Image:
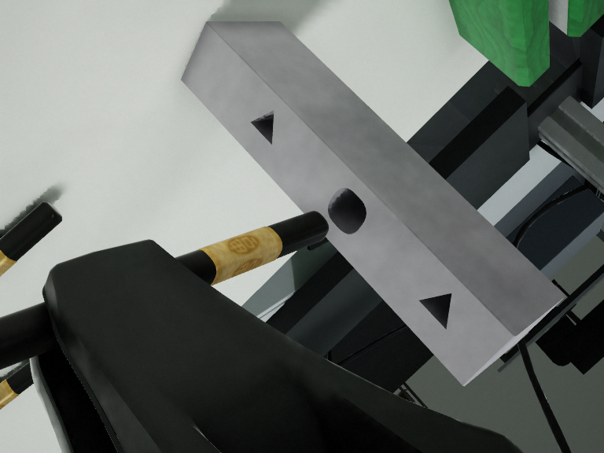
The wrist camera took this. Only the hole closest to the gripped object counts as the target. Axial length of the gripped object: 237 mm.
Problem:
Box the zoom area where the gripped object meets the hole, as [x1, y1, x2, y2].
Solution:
[230, 120, 420, 310]
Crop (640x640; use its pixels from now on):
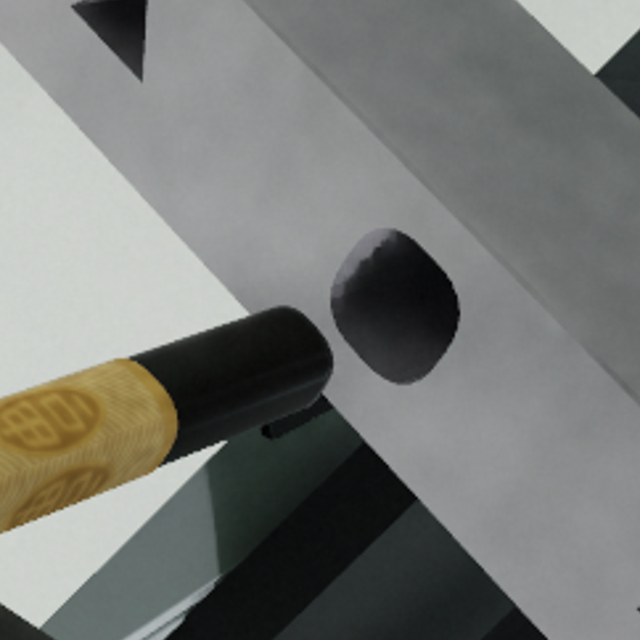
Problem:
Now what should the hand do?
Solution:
Shift the gripped object 2.6 mm nearer to the camera. Then push it straight in.
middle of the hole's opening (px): (393, 306)
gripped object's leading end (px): (296, 355)
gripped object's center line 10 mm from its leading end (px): (204, 389)
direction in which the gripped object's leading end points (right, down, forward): [0.62, -0.22, 0.75]
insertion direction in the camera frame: [0.63, -0.21, 0.75]
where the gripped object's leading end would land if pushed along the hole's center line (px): (371, 329)
